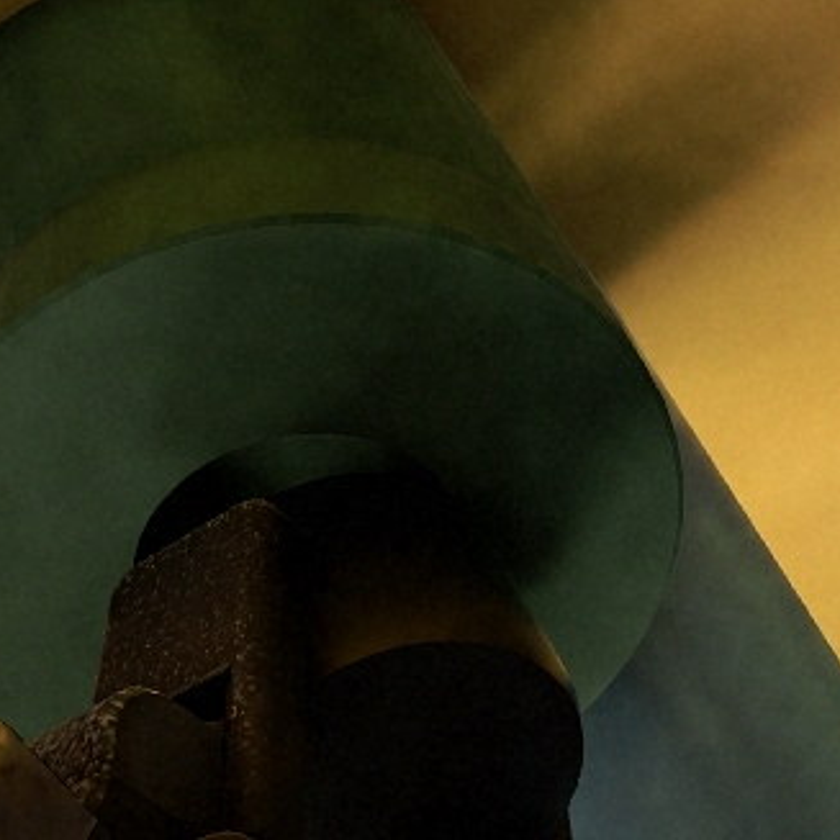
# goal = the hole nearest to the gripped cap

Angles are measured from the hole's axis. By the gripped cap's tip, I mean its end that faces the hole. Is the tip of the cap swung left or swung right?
It's swung left.

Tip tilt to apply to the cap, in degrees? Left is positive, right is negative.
-7°

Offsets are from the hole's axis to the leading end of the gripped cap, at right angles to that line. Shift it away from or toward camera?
Toward

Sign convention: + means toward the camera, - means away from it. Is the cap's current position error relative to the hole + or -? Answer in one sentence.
The error is -.

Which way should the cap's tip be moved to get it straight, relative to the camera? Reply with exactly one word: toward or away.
toward

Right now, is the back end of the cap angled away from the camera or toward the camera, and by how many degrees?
Toward the camera, 4 degrees

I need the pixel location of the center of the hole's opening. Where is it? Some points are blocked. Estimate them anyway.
(304, 573)

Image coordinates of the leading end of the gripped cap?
(341, 614)

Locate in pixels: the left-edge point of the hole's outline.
(134, 604)

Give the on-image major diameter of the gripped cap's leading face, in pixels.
334

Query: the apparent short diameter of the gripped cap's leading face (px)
260

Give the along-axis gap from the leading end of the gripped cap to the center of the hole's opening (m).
0.004

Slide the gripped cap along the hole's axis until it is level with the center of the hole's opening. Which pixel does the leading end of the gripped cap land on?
(336, 592)

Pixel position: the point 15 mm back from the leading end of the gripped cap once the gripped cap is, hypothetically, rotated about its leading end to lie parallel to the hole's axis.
(359, 714)

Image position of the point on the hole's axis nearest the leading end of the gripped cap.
(307, 596)

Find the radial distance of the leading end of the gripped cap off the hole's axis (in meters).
0.005
